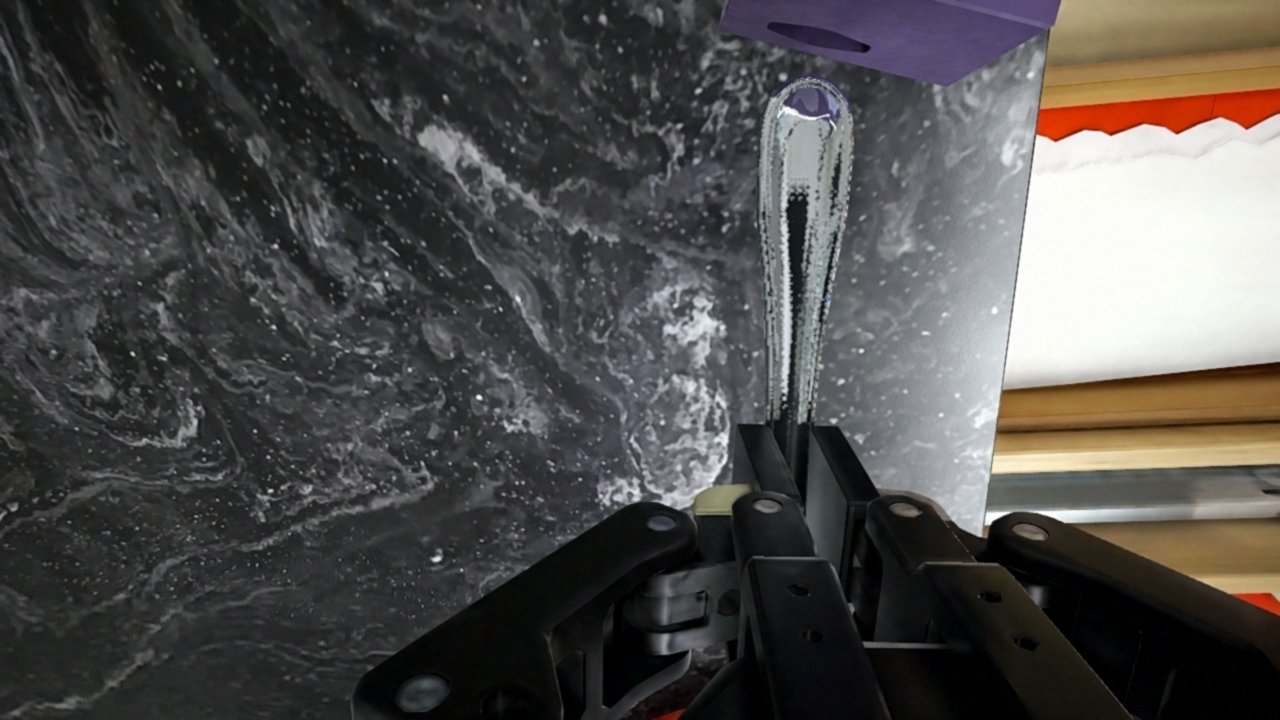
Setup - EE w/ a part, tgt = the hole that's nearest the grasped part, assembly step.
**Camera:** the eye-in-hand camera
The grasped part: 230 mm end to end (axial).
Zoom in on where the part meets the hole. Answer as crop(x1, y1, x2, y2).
crop(450, 0, 1010, 560)
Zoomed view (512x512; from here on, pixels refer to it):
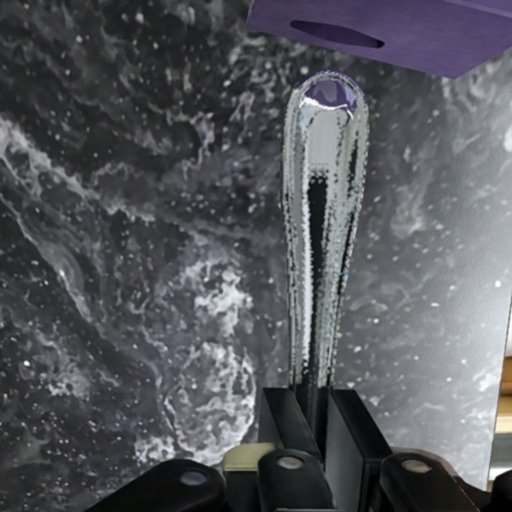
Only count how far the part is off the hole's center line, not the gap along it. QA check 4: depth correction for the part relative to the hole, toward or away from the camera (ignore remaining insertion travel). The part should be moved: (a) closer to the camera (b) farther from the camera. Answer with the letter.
b
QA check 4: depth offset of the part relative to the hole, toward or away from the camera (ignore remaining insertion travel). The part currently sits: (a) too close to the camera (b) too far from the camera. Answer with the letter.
a
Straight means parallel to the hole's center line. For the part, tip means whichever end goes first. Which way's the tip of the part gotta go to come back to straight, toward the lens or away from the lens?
Away
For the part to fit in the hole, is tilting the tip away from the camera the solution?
Yes
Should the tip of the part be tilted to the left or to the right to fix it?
The tip should be tilted to the right.
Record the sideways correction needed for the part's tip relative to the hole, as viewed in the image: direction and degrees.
Right, 11.5°
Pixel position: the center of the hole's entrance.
(337, 34)
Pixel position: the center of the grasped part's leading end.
(328, 69)
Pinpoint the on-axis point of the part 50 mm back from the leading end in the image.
(317, 286)
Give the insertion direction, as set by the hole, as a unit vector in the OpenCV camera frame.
[0.23, -0.97, -0.11]
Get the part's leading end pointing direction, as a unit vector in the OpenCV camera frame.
[0.02, -0.99, -0.13]
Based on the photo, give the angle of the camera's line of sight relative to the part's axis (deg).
76.4°
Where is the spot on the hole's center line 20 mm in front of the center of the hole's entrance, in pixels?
(315, 121)
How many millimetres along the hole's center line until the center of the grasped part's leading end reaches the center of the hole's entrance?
8.4 mm
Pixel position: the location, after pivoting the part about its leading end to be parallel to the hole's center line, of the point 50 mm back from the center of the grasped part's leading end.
(275, 281)
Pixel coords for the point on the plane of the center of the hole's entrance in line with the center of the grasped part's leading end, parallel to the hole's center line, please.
(337, 31)
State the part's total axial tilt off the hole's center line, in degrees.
11.8°
